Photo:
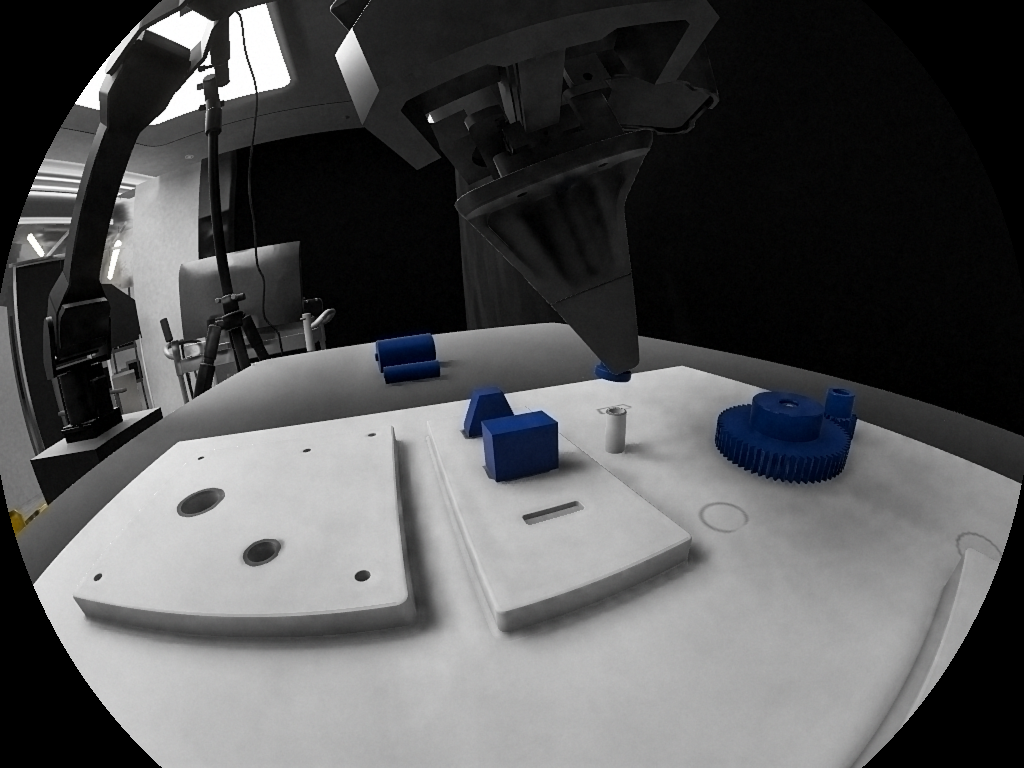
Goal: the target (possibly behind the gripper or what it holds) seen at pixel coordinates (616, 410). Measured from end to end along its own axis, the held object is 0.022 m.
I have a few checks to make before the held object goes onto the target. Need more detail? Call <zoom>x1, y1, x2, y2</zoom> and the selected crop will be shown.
<zoom>570, 350, 670, 450</zoom>
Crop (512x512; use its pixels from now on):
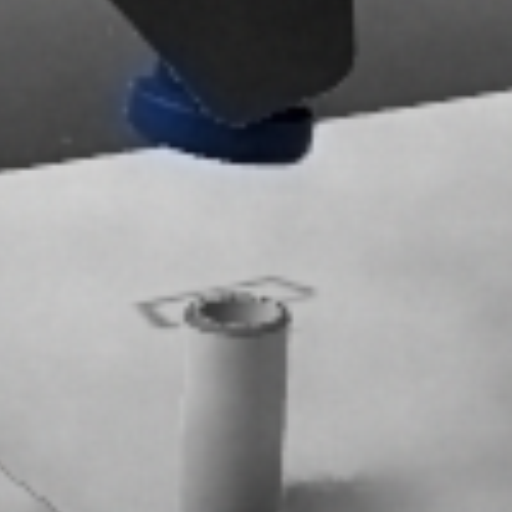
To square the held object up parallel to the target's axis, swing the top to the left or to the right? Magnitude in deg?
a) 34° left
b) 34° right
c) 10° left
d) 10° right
c
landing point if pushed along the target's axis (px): (213, 303)
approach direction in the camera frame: [0.06, 0.96, 0.26]
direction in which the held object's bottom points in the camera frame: [-0.12, 0.95, 0.28]
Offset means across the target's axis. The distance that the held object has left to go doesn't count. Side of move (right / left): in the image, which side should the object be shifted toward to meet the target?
Right
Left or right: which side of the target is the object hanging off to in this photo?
left
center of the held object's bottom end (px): (215, 139)
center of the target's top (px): (236, 310)
